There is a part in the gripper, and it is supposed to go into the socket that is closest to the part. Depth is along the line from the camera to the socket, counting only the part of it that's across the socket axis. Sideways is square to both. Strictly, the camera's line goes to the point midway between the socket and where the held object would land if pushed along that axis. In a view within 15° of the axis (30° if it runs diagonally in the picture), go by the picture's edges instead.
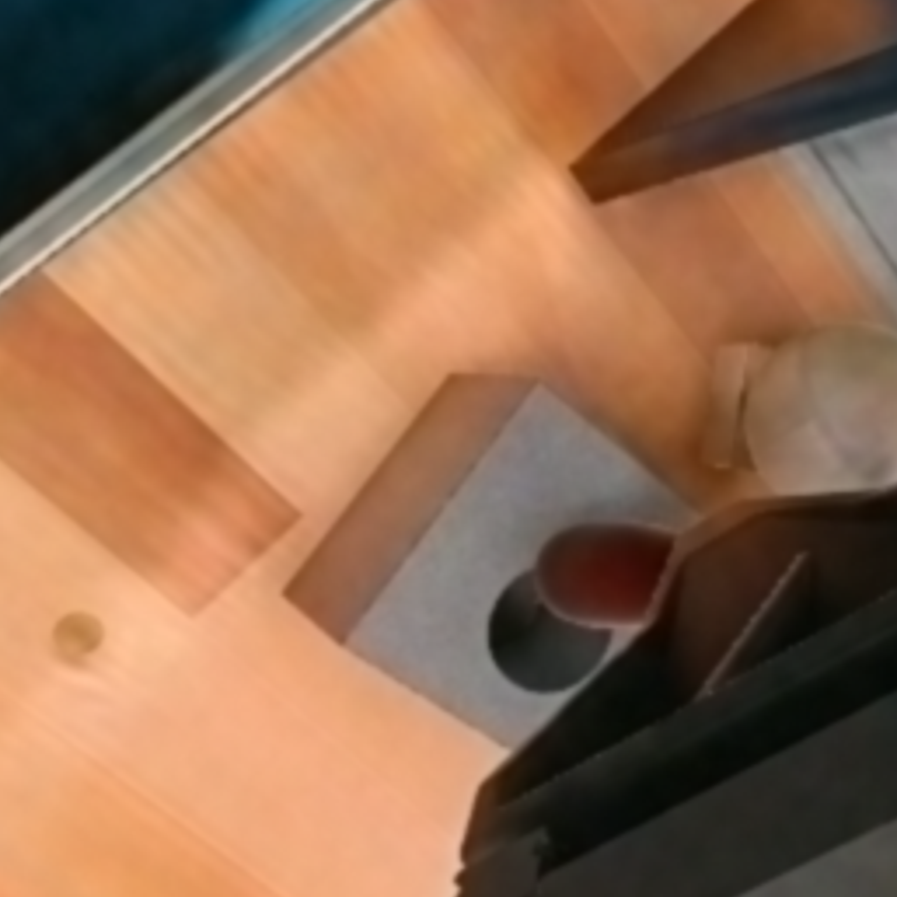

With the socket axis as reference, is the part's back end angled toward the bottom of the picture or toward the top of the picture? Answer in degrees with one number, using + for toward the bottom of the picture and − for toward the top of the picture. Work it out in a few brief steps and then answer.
Leading end at [575, 573]
30 mm back along its center line: [657, 575]
If it were straight, that would be at [646, 600]
The difference has a component of 27.8 px toward the top of the picture
At about 6.1 px/mm, that's 27.8 / 6.1 = 4.6 mm
Its back end leans asin(4.6 / 30) = 9° that way, so its leading end points toward the bottom of the picture
Answer: -9

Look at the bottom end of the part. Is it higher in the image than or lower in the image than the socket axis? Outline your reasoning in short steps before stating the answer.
Leading end at [575, 573], socket at [552, 628]
Gap along the axis ≈ 1.6 mm
Pushed straight in, it lands at [571, 571]
Its miss has a component of 59.8 px toward the top of the picture
Scale that way ≈ 5.44 px/mm
Offset = 59.8 / 5.44 = 11.0 mm
Answer: Higher
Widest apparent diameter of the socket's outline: 134 px
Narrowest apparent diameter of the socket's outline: 121 px
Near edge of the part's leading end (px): [535, 554]
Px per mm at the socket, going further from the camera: 5.0
